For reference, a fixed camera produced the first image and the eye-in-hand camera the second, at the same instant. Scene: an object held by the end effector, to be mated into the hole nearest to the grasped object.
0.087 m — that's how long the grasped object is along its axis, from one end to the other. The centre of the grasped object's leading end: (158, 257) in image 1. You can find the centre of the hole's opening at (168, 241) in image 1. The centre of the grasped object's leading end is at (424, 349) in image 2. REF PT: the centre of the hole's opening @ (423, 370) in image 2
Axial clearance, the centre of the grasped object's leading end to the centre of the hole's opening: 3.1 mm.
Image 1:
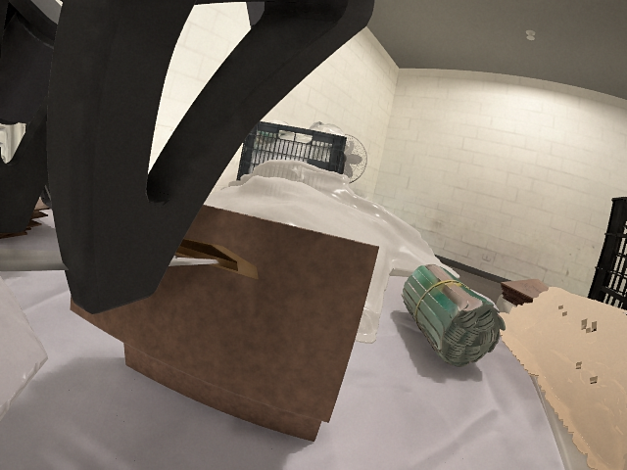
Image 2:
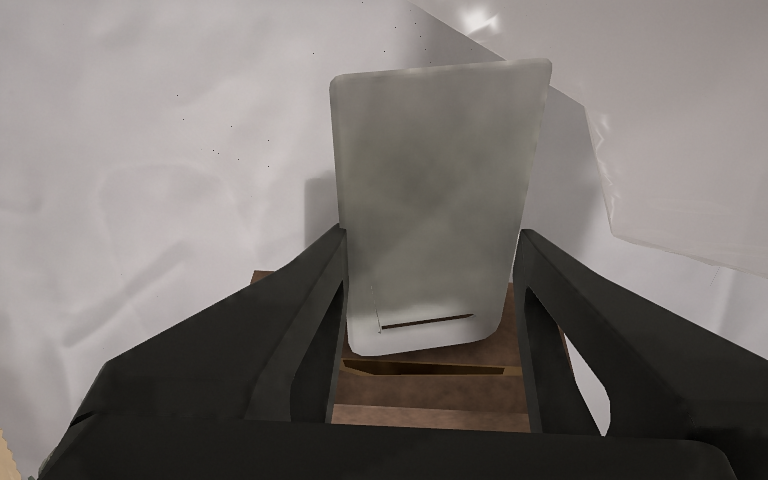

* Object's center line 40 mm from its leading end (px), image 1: (40, 256)
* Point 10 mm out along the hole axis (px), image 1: (147, 239)
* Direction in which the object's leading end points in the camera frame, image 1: [0.10, 0.07, 0.99]
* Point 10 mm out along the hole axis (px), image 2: (426, 348)
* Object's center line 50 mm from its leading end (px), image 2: (434, 217)
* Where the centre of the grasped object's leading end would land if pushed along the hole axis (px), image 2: (423, 356)
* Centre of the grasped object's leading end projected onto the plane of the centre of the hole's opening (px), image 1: (164, 257)
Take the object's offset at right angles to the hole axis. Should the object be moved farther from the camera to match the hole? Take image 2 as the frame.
No
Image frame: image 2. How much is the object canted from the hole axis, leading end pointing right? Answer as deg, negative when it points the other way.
+1
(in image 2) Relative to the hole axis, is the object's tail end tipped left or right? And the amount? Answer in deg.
Left, 1°
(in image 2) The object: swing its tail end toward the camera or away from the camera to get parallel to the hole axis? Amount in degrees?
Away, 1°
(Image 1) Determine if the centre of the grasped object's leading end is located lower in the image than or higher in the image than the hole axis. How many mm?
Lower, 4.8 mm
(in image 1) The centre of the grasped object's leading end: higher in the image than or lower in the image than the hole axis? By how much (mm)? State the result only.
Lower, 4.8 mm
